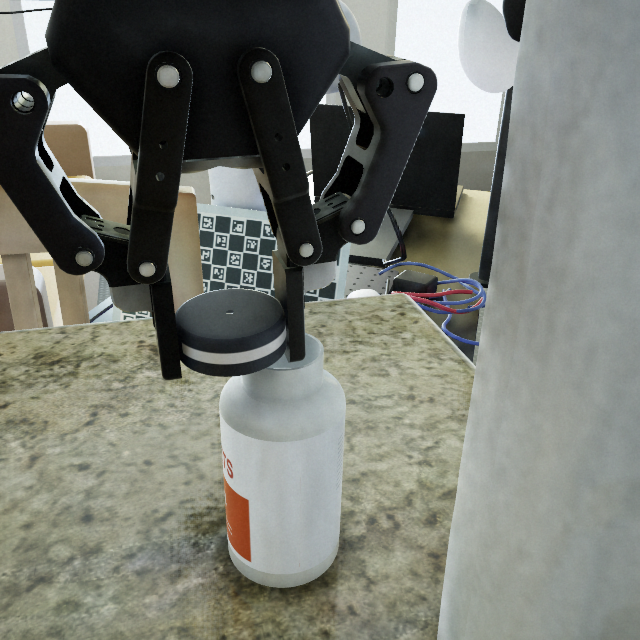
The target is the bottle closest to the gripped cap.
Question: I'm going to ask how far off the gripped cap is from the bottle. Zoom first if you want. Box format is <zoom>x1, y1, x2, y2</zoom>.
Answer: <zoom>70, 210, 370, 510</zoom>
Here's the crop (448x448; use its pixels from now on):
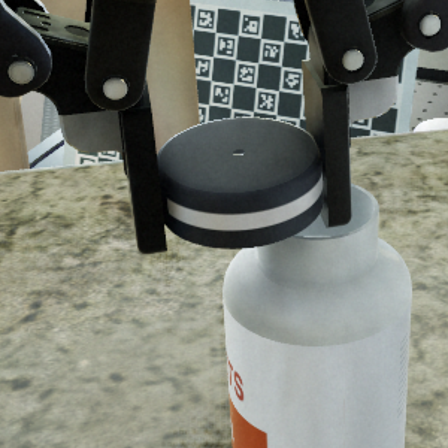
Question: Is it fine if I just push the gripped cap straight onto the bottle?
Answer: No. Swing the gripped cap's top 2° further from the camera, pivoting on its bottom. Shift the gripped cap 18.6 mm to the right and 6.8 mm further from the camera. Then push it straight on.
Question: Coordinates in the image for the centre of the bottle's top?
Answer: [317, 207]
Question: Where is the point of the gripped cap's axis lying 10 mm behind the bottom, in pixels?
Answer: [240, 168]
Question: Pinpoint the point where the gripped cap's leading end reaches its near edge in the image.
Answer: [241, 250]
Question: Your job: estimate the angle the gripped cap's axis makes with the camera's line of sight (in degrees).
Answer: 58
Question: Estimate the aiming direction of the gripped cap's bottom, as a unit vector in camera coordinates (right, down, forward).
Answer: [0.00, 0.87, 0.49]
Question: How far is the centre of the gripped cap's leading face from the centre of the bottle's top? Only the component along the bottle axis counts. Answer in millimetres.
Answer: 5.5 mm
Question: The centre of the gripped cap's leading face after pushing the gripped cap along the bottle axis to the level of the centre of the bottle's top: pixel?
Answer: [243, 223]
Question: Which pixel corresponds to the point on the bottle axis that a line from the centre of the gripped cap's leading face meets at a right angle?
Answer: [317, 188]
